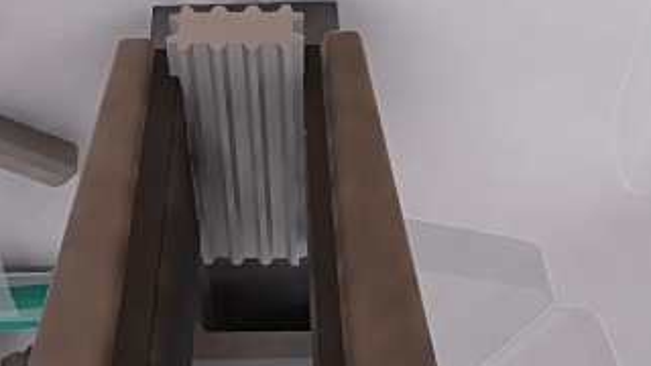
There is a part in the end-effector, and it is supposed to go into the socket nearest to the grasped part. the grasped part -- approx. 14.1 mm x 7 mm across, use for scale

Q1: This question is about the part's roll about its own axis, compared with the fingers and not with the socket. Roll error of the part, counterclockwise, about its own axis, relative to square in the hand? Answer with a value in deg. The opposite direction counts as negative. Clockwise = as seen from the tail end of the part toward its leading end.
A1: -2

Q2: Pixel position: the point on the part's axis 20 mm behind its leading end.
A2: [243, 132]

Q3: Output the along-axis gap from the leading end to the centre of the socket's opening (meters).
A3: 0.0142

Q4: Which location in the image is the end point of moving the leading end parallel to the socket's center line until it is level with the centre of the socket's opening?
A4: [255, 297]

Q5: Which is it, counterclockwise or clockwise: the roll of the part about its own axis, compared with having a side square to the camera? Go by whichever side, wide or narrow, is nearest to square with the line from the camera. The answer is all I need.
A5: clockwise

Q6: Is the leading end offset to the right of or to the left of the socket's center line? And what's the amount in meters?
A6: 0.0006 m left

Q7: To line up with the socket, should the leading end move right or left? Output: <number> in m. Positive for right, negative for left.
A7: 0.0006

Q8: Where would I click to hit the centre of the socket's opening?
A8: [259, 297]

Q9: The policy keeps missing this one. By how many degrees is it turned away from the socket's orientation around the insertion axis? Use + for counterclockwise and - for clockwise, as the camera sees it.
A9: -2°

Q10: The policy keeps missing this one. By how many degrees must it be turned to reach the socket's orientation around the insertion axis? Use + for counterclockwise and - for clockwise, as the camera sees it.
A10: 2°

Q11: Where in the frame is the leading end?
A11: [251, 241]

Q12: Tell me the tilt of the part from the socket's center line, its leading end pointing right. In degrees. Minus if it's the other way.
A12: 0

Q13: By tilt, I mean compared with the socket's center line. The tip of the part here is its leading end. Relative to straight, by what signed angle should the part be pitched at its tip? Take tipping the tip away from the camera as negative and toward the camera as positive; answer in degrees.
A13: -6°
